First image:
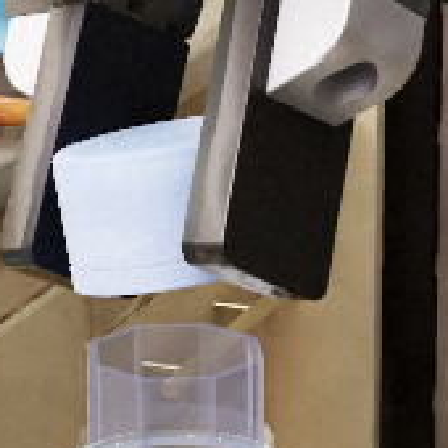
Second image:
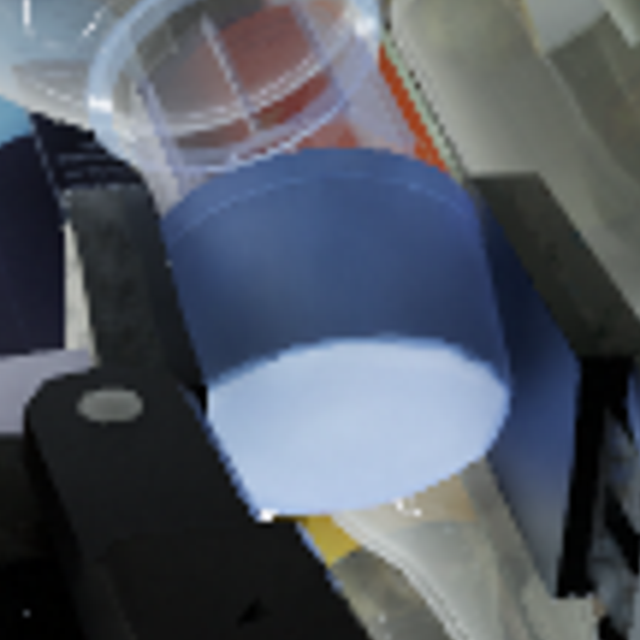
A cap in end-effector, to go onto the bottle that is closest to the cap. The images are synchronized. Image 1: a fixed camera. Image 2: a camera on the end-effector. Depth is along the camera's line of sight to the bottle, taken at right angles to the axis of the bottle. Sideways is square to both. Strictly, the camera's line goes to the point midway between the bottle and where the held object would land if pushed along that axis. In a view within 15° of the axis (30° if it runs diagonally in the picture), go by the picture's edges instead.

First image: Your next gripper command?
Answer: Tilt the cap's back end 10° to the right and 8° nearer to the camera, pivoting on its leading end. Move the cap 1.6 mm to the left and 5.7 mm nearer to the camera. Then slide it straight on.
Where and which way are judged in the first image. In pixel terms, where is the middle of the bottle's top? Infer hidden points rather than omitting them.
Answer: (174, 351)
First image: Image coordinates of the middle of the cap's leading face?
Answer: (185, 268)
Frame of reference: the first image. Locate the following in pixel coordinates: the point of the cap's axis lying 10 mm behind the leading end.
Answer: (171, 196)
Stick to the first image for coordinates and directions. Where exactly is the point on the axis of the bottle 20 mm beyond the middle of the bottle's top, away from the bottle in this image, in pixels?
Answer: (172, 207)
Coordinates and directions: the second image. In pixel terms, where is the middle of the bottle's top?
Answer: (297, 200)
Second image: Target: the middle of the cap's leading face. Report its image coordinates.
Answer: (311, 253)
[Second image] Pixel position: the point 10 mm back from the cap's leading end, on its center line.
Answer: (326, 348)
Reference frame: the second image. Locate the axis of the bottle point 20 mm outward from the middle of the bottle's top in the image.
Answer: (375, 371)
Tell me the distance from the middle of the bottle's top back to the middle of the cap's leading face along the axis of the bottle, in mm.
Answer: 9.7
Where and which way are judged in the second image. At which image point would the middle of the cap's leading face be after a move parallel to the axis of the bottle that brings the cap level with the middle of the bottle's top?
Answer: (274, 170)
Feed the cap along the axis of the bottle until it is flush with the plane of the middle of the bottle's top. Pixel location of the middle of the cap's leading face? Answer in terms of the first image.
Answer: (185, 337)
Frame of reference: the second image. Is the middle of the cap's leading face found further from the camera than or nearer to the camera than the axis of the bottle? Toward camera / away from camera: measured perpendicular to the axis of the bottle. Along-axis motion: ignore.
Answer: nearer
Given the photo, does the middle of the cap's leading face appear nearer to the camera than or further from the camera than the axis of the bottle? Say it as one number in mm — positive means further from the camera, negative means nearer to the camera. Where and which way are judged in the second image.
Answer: -5.9
